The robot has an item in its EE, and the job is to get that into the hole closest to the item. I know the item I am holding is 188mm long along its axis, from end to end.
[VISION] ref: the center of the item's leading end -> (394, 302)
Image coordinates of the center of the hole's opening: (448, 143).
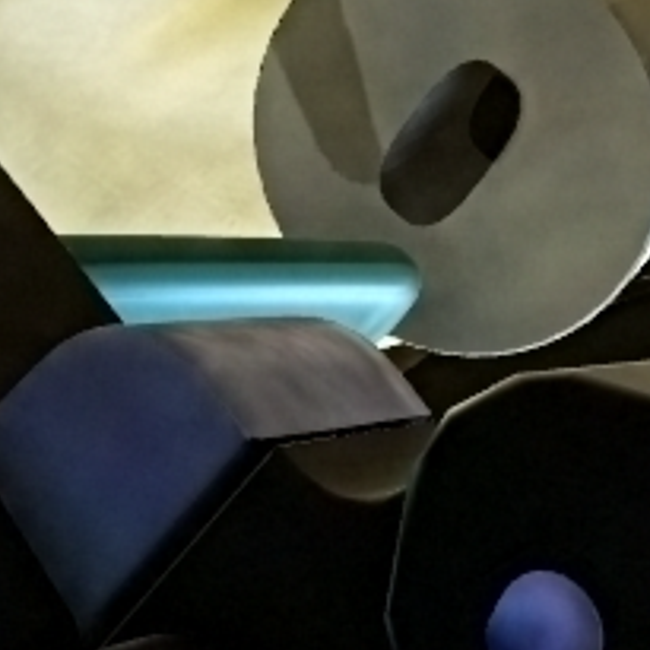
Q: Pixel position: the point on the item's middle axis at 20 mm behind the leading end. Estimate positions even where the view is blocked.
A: (306, 308)

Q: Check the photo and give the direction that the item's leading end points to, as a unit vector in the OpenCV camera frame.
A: [0.44, 0.14, 0.89]

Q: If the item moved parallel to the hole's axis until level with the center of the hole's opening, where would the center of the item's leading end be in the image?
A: (402, 296)

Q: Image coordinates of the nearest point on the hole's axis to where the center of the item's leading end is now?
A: (440, 148)

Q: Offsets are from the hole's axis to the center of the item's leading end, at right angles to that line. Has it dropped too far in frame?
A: Yes

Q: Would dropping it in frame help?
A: No

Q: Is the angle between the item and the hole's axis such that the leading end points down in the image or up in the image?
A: down

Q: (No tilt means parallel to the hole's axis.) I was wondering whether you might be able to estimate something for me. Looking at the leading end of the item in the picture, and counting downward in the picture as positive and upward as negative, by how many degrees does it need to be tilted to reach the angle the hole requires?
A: -15°

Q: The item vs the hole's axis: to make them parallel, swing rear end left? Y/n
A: no

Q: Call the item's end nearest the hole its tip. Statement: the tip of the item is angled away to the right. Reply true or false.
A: true
